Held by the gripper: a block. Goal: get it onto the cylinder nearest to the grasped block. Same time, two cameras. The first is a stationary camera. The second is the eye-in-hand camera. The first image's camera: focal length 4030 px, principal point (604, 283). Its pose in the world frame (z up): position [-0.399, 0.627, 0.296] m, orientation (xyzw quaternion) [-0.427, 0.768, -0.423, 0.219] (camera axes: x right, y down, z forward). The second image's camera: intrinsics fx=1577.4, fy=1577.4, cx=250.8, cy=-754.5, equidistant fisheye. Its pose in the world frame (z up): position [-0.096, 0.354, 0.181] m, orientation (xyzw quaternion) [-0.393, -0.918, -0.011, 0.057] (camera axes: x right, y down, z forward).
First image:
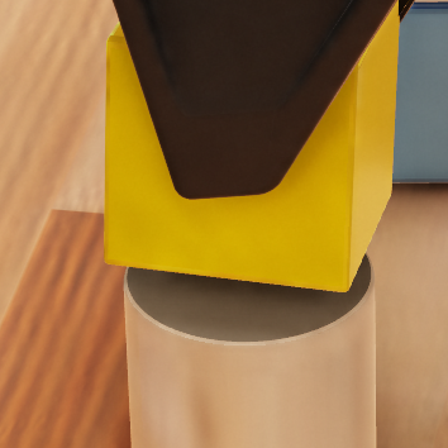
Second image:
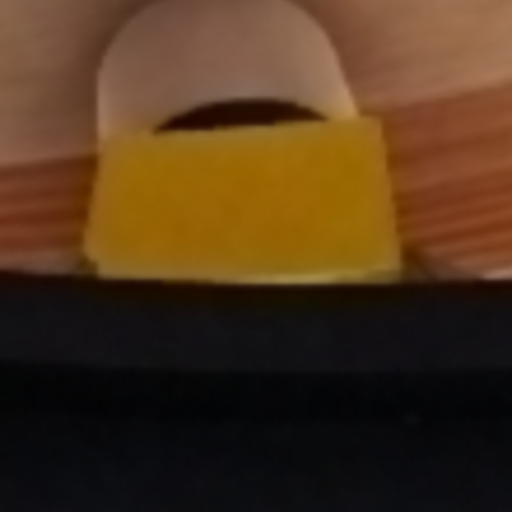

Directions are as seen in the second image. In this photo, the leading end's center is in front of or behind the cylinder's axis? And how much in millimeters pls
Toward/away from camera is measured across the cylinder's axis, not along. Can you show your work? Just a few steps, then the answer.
The second image: leading end at (254, 238), cylinder at (244, 210)
The first image: leading end at (250, 230), cylinder at (249, 273)
Let g be the gap along the axis, d the offset away from the second image's camera, and s the offset to the right in the second image
s ≈ 0.4 mm
In the second image it looks 3.3 mm out along the axis: 0.56 g + 0.83 d = 3.3
In the first image it looks 5.2 mm out along the axis: 0.84 g + 0.09 d - 0.54 s = 5.2
Solving: g = 6.5 mm, d = -0.4 mm
=> 0.4 mm in front
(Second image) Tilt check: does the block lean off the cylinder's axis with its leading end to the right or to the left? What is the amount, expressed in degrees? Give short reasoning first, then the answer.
Leading end at (254, 238)
10 mm back along its center line: (254, 290)
If it were straight, that would be at (266, 291)
The difference has a component of 11.5 px to the left
At about 10.03 px/mm, that's 11.5 / 10.03 = 1.1 mm
Its rear end leans asin(1.1 / 10) = 6° that way, so its leading end points to the right
=> 6° right
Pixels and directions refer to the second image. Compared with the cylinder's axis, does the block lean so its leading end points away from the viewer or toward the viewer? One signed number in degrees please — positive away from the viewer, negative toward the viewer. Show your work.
Leading end at (254, 238)
10 mm back along its center line: (254, 290)
If it were straight, that would be at (266, 291)
The difference has a component of 2.4 px toward the viewer
At about 7.47 px/mm, that's 2.4 / 7.47 = 0.3 mm
Its rear end leans asin(0.3 / 10) = 2° that way, so its leading end points away from the viewer
=> 2
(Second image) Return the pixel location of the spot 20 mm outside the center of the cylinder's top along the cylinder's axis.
(266, 314)
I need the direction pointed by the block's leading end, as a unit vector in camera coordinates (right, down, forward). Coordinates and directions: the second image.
[0.00, 0.04, 1.00]
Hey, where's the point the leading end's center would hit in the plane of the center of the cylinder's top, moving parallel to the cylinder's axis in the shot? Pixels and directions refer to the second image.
(247, 206)
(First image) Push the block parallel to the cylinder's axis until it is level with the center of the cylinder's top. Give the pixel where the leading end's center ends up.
(251, 275)
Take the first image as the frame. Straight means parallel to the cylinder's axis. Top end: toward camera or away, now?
away
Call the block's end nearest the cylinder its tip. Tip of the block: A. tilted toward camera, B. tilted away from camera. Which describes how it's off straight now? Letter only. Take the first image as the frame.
A
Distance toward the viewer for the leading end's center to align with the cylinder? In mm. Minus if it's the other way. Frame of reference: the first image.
-0.5
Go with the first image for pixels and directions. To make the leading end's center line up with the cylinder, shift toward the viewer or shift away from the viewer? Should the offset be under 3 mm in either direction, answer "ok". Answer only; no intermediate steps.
ok
